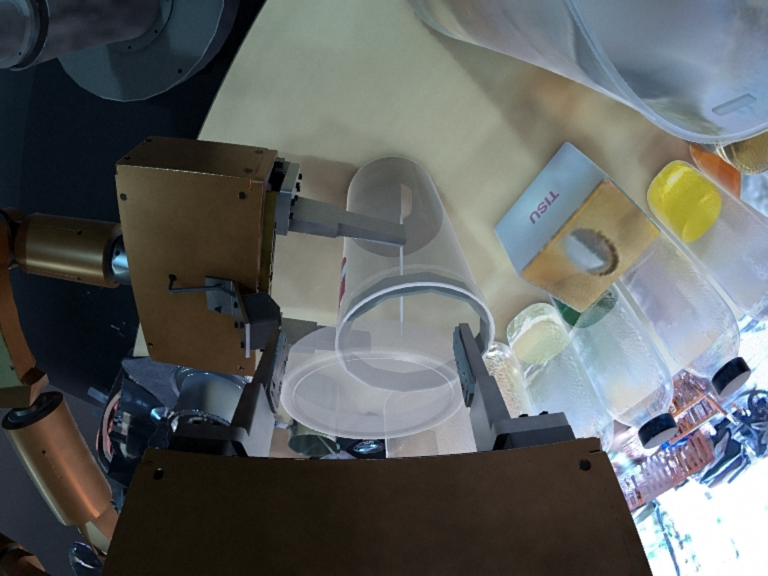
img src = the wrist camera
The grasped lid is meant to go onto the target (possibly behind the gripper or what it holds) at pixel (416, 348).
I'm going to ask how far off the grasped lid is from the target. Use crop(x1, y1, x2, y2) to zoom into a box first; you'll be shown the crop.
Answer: crop(220, 150, 600, 530)
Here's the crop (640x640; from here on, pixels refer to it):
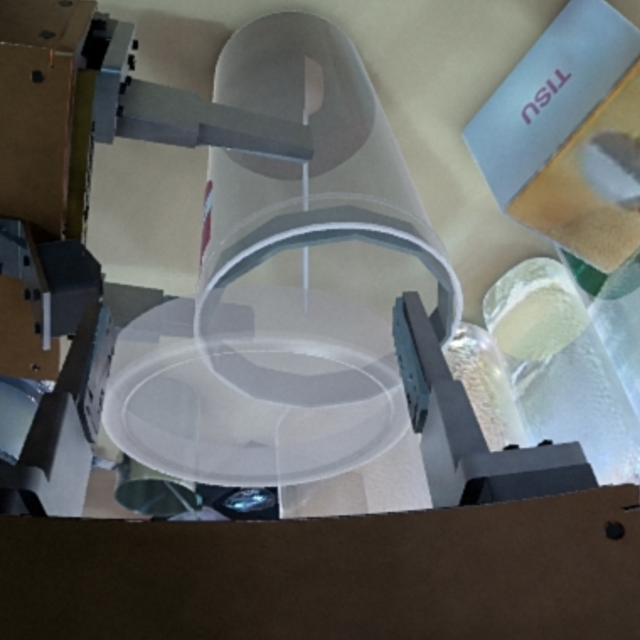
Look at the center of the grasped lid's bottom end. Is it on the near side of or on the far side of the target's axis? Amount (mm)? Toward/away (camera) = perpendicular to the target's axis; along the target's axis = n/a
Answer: near side, 4.2 mm
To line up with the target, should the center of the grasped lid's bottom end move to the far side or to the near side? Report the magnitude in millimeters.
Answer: far side, 4.2 mm
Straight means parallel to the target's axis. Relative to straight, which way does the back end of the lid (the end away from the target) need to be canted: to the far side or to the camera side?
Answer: Camera side
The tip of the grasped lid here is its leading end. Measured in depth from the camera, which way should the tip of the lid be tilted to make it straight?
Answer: Away from the camera
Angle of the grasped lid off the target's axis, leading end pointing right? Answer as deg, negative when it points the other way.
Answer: 2
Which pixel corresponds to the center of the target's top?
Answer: (330,333)
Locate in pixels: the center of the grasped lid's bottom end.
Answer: (257,381)
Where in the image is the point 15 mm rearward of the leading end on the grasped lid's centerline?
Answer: (258,422)
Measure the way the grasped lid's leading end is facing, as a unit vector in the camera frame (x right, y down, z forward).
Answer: [-0.04, -0.71, 0.70]
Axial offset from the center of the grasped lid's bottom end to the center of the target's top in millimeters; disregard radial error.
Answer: 20.8 mm
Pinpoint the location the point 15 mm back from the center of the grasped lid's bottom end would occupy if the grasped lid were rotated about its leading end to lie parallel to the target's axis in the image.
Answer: (259,419)
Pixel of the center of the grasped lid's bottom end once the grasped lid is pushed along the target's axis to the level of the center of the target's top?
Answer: (254,333)
